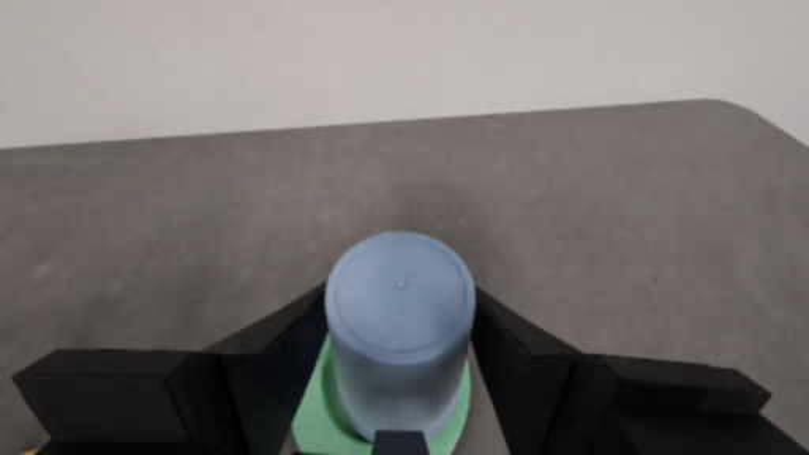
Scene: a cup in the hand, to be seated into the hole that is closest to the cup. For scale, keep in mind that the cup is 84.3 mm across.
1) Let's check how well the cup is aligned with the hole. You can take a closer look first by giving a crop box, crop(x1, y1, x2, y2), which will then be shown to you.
crop(230, 205, 480, 455)
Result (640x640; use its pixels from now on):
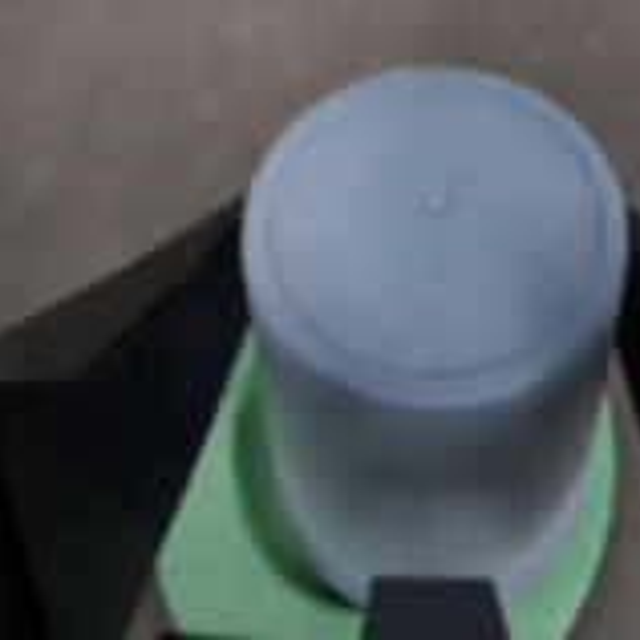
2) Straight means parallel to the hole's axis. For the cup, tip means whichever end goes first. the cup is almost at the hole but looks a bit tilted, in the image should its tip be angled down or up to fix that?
its tip should be angled up.
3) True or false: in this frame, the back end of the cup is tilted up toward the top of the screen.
True
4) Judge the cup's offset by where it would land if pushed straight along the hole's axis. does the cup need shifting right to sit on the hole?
no
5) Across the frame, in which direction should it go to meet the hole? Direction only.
left
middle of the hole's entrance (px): (383, 422)
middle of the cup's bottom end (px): (432, 416)
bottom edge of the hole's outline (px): (374, 620)
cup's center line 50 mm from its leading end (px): (433, 345)
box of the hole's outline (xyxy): [232, 271, 532, 618]
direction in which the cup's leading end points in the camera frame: [-0.02, 0.71, 0.71]
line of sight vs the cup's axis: 15.4°
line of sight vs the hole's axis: 5.3°
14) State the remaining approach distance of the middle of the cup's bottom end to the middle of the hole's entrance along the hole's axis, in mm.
Hard to tell from nearly end-on: probably 4 to 26 mm. A look from the side would help.
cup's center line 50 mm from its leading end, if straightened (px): (432, 397)
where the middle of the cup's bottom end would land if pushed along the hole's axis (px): (432, 420)
